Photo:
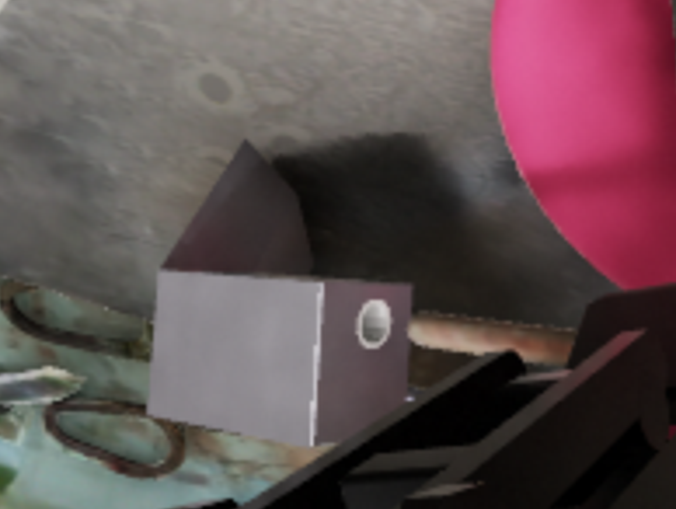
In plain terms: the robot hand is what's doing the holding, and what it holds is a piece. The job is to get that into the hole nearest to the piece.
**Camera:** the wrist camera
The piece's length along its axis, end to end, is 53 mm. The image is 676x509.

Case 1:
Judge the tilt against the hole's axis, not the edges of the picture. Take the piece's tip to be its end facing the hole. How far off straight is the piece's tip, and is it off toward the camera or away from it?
8.1°, away from the camera
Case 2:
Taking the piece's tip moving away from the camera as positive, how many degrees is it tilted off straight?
8.1°
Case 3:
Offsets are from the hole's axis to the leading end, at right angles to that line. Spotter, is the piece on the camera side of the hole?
Yes
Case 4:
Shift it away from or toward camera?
Away
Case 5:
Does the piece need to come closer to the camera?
No.
